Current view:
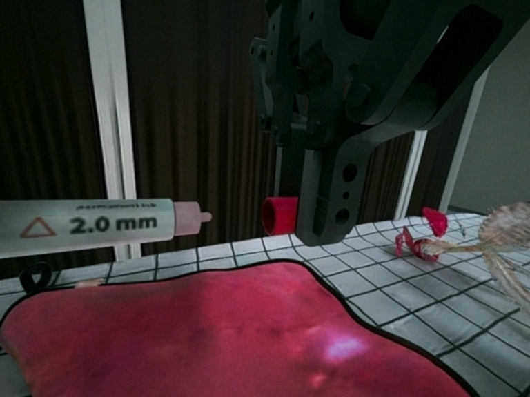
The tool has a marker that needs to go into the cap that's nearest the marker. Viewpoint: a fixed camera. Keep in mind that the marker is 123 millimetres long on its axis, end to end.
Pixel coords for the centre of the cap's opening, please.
(268, 216)

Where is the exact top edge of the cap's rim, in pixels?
(267, 200)

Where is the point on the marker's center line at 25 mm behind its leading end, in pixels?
(140, 220)

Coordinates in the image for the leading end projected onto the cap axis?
(213, 221)

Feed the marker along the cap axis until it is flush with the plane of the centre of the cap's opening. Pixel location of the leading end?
(263, 212)

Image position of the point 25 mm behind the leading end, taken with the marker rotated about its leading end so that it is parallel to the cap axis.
(141, 221)

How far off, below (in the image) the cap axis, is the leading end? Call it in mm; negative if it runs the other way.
-1.9

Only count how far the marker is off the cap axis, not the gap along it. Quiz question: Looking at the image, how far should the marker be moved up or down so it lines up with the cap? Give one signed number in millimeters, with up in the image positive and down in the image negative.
-1.9 mm

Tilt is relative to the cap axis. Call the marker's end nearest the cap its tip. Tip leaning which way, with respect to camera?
Away from the camera.

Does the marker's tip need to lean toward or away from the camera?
It needs to lean toward the camera.

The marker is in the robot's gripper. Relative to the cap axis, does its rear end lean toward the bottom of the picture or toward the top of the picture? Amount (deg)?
0°

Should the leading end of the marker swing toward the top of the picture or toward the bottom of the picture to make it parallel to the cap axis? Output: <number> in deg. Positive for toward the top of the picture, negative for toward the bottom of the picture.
0

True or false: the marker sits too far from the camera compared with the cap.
True

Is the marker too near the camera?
No
